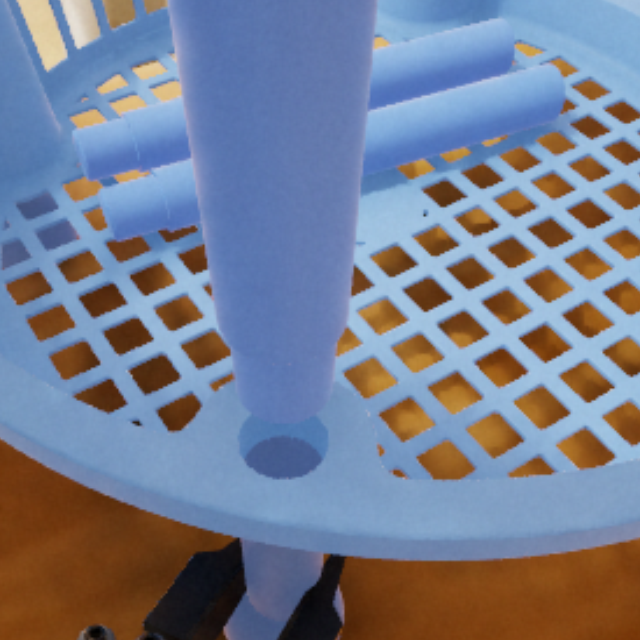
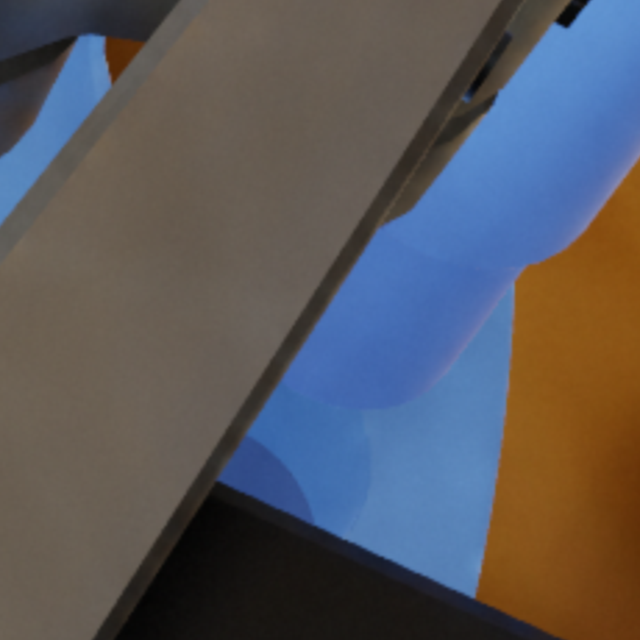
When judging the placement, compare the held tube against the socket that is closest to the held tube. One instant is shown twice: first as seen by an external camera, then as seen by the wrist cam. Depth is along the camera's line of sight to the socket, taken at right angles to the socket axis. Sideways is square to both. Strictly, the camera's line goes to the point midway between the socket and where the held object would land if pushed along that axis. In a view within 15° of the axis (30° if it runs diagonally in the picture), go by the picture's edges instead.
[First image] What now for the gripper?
Swing the held tube's tail end 2.9 deg away from the camera, pivoting on its bottom. Move the held tube 1 mm away from the camera. Then push it straight in.
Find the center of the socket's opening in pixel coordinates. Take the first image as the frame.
[283, 440]
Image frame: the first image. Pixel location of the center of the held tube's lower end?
[284, 385]
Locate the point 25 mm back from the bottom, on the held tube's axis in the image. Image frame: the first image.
[281, 289]
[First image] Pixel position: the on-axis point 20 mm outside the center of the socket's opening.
[283, 378]
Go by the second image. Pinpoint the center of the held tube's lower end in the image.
[336, 295]
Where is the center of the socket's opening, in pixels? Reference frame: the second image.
[246, 445]
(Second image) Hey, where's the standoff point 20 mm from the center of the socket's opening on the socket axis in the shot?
[335, 284]
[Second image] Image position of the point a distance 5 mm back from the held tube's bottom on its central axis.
[363, 254]
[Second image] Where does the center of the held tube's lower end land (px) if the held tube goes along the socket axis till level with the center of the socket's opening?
[253, 443]
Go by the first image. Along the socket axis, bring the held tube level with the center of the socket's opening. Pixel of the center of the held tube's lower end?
[284, 442]
